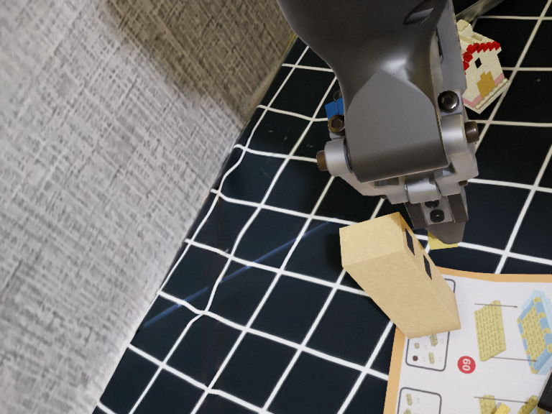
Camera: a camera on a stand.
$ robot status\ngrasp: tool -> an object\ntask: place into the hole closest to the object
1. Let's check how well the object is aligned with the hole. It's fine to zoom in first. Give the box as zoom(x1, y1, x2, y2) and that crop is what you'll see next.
zoom(380, 210, 480, 310)
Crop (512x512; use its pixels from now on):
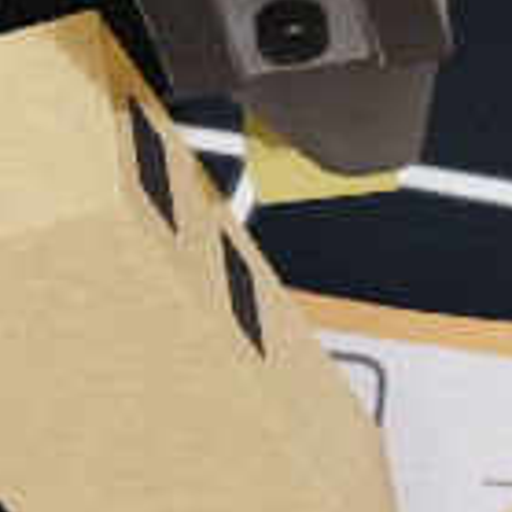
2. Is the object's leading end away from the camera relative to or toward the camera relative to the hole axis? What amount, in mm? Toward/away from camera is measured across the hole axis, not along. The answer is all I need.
toward, 0.4 mm
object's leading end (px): (248, 142)
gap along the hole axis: 8.5 mm
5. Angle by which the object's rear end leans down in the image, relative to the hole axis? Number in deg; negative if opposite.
8.2
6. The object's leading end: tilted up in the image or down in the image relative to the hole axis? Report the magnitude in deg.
up, 8.2°
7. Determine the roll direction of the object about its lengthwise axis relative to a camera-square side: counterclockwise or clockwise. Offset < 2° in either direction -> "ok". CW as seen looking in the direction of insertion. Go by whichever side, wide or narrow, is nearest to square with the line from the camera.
clockwise
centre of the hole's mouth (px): (152, 163)
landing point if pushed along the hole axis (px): (152, 168)
